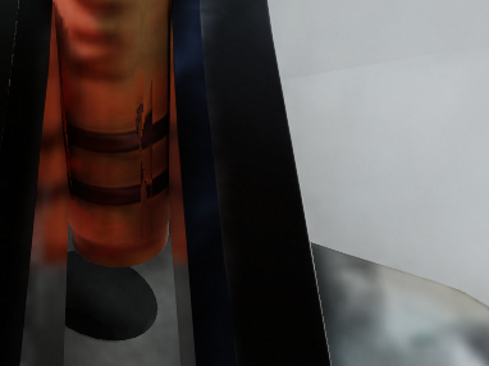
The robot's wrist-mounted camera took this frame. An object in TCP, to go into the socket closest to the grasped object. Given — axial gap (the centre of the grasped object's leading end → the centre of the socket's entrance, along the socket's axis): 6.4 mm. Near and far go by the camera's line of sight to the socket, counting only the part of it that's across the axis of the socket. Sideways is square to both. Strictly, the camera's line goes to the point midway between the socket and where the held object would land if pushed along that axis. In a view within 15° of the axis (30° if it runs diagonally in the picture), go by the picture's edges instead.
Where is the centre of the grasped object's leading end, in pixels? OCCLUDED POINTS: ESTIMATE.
[119, 239]
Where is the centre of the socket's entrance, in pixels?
[97, 293]
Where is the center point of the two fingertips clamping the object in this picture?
[114, 64]
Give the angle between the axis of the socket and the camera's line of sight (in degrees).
40.7 deg
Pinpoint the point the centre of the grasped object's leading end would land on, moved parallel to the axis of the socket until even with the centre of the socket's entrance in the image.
[99, 277]
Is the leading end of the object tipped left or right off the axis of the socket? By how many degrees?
right, 18.6 deg
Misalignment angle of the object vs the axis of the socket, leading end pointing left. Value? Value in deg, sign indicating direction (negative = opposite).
-18.6
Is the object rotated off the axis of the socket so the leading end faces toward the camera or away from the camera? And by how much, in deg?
away, 9.5 deg
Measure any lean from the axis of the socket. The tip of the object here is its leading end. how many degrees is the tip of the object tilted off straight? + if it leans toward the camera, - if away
-9.5°
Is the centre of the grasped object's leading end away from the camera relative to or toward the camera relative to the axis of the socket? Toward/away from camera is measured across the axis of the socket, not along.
away
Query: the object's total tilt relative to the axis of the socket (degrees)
20.8 deg
